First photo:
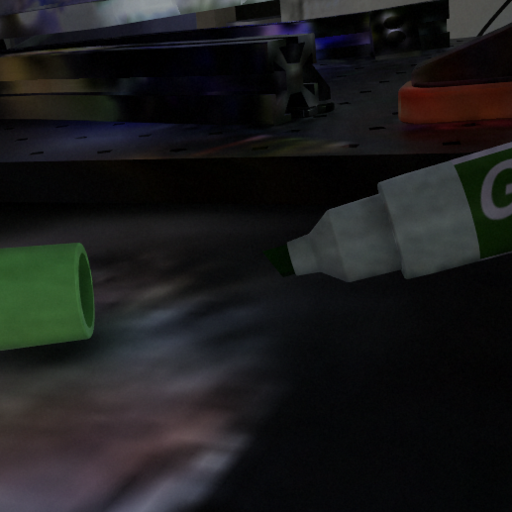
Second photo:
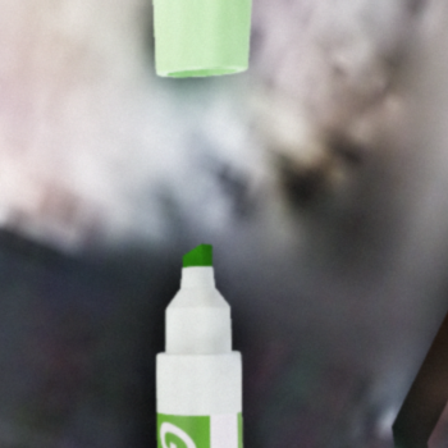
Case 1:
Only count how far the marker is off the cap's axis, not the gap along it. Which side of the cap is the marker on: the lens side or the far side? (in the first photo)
the lens side

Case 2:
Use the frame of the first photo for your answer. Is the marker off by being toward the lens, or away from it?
Toward the lens, 1.6 mm.

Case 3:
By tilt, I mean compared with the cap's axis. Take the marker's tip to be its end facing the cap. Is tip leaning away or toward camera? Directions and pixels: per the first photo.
away

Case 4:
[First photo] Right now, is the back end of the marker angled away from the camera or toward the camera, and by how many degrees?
Toward the camera, 8 degrees

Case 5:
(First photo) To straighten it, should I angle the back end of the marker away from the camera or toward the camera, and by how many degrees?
Away from the camera, 8 degrees

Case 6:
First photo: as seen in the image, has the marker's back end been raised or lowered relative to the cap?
it's been raised.

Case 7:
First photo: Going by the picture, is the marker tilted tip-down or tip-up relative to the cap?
tip-down

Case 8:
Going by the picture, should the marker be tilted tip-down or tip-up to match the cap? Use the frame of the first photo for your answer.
tip-up

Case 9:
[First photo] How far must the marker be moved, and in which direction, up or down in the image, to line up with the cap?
1.5 mm down
